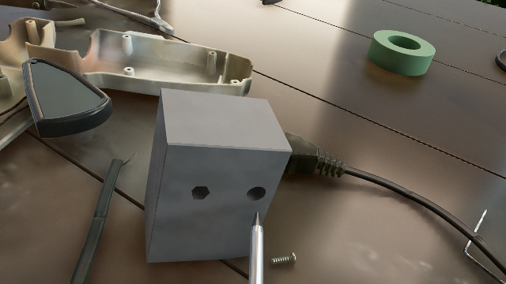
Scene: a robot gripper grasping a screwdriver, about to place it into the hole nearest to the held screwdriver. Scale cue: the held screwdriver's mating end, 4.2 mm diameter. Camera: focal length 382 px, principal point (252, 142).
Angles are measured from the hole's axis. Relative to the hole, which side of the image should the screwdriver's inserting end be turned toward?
Left

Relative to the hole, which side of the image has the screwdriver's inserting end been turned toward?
Right

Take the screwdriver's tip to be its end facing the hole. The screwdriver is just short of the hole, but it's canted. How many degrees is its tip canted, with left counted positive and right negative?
-15°

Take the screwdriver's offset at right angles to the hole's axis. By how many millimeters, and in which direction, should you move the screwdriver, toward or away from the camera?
4.8 mm toward the camera

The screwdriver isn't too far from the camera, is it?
Yes, it is.

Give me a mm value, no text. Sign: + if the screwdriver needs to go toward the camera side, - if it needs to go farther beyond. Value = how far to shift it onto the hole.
4.8

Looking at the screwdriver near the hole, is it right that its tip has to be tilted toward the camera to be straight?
Yes

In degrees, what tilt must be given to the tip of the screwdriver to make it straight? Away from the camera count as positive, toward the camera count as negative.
-4°

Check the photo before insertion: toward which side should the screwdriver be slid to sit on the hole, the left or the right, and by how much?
The right, 1.6 mm

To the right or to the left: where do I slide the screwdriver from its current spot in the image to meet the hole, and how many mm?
To the right, 1.6 mm
